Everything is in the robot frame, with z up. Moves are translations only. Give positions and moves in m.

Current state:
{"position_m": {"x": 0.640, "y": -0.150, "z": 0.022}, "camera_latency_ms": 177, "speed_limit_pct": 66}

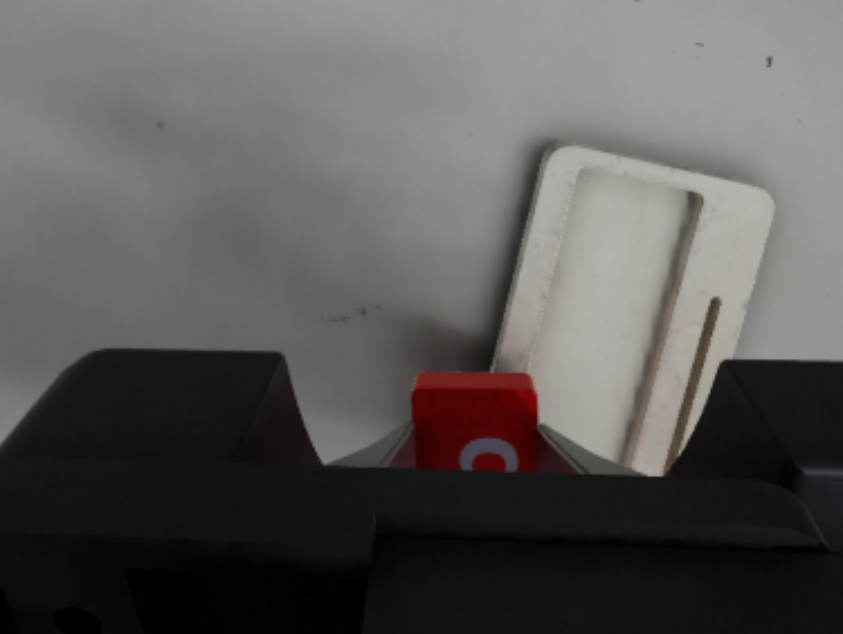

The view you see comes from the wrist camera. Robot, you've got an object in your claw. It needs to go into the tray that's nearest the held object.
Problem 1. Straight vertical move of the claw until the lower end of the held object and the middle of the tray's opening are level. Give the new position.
{"x": 0.640, "y": -0.150, "z": 0.012}
